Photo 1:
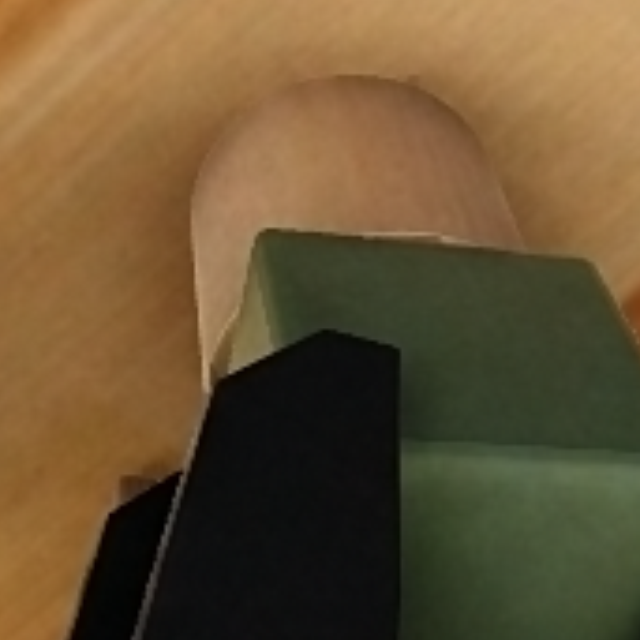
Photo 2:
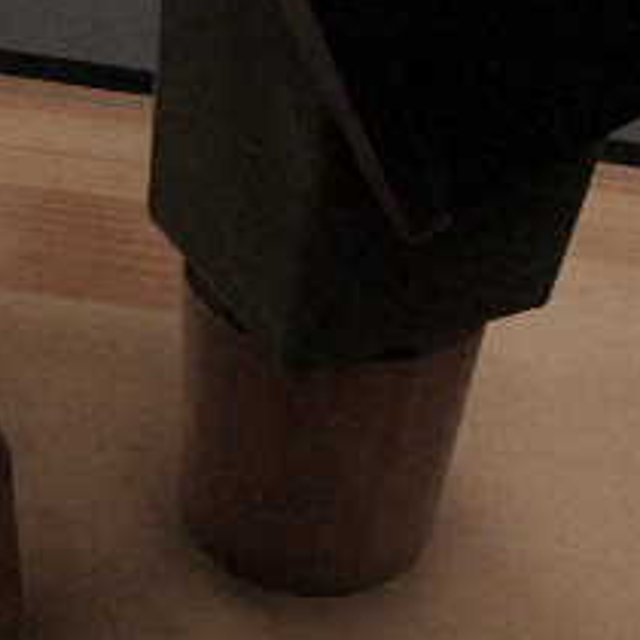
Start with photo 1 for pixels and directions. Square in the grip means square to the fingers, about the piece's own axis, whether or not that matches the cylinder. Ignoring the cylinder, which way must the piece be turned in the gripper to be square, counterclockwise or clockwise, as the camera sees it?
It must be turned clockwise in the gripper.
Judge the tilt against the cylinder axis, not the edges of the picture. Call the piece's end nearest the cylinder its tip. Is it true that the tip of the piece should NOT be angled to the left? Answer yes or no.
yes
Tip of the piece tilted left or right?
Left
